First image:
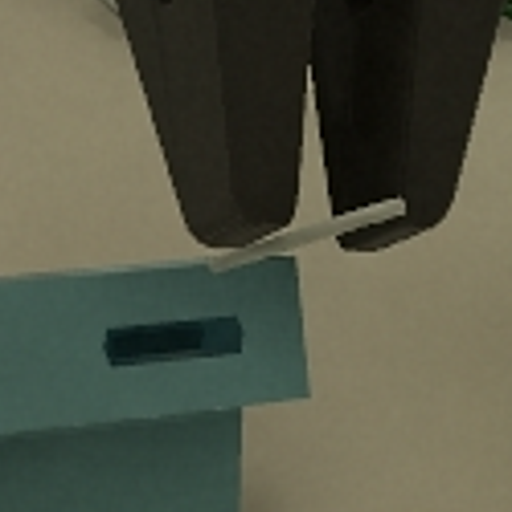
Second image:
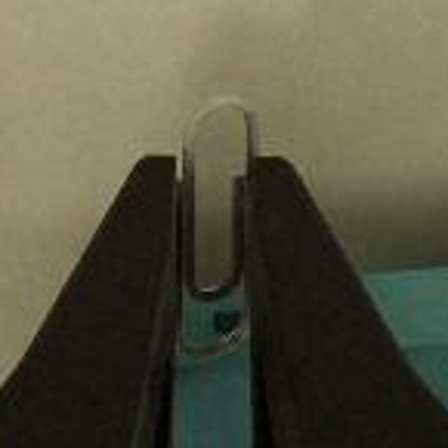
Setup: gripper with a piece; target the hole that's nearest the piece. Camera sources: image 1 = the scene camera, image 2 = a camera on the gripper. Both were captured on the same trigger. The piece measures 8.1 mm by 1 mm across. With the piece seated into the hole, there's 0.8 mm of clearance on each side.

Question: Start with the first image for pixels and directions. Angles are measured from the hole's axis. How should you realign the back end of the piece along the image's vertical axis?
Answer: Tilt it down
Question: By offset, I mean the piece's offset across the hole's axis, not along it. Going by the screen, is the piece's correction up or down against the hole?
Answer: The correction is down on the screen.
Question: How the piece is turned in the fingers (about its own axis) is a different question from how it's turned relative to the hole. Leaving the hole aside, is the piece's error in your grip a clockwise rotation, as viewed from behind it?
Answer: No
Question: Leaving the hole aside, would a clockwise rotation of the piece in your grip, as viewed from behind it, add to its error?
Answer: No
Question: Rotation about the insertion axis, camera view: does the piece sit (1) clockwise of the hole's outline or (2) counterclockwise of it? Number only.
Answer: 2
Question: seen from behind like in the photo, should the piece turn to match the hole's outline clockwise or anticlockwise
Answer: clockwise
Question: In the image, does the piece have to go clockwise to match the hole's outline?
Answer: Yes.
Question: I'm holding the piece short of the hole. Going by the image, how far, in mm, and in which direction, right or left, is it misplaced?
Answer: 5 mm, right
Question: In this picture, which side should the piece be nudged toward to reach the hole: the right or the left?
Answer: It should be nudged toward the left.
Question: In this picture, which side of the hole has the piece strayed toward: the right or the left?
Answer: It has strayed toward the right.
